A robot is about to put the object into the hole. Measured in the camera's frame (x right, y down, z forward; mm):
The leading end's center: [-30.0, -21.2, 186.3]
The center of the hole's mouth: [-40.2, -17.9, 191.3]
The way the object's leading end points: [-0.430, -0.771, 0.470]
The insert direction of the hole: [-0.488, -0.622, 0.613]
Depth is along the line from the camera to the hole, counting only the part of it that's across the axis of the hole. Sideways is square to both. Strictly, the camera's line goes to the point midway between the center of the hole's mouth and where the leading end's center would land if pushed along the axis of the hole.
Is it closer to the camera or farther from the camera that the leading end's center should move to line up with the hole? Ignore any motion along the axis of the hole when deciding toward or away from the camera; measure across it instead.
Farther

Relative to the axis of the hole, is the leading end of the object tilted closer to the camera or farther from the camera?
Closer

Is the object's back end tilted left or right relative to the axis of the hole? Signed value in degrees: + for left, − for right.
7

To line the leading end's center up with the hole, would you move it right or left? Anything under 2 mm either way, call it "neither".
Left
